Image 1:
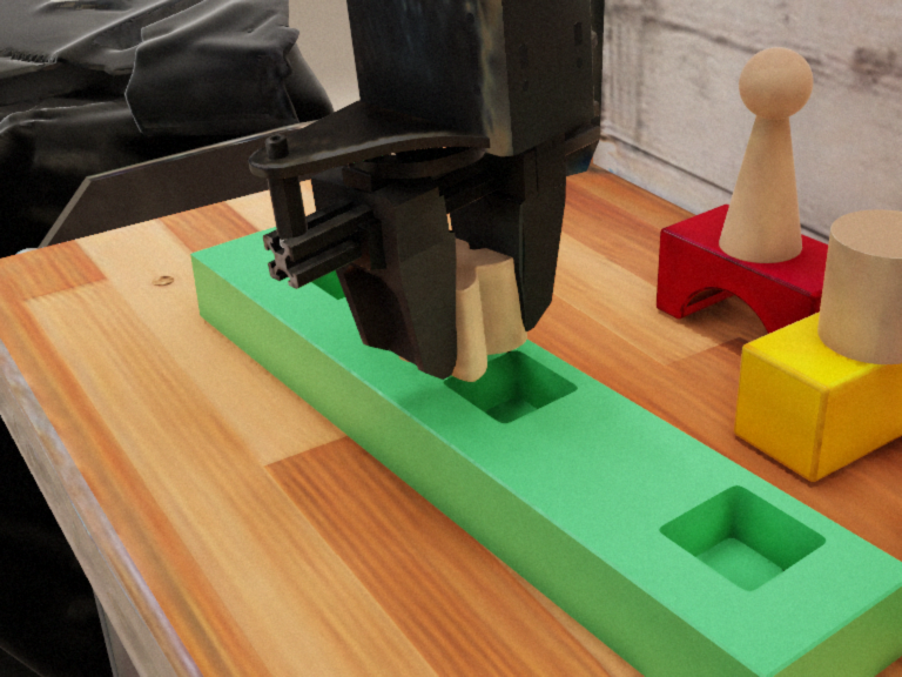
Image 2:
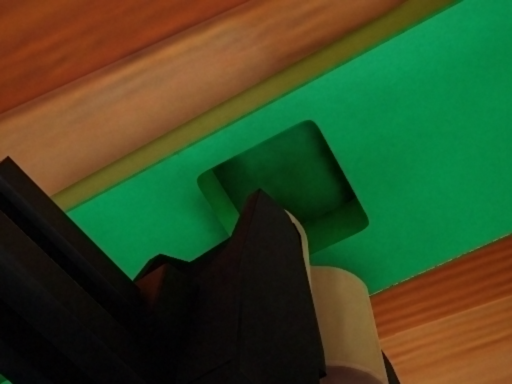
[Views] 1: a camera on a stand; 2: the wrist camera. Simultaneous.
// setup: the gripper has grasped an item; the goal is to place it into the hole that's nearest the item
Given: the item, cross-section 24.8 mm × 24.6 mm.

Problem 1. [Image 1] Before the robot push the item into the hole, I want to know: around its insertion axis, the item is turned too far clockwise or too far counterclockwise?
Too far counterclockwise
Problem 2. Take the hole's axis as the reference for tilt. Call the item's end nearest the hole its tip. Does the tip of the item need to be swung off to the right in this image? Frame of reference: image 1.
No.
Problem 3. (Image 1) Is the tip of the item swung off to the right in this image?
Yes.
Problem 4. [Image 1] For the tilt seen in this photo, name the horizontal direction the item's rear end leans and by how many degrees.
Left, 4°
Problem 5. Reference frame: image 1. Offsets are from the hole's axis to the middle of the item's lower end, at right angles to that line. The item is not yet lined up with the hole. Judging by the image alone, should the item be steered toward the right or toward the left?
Toward the right
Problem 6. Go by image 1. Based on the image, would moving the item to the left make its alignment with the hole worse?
Yes
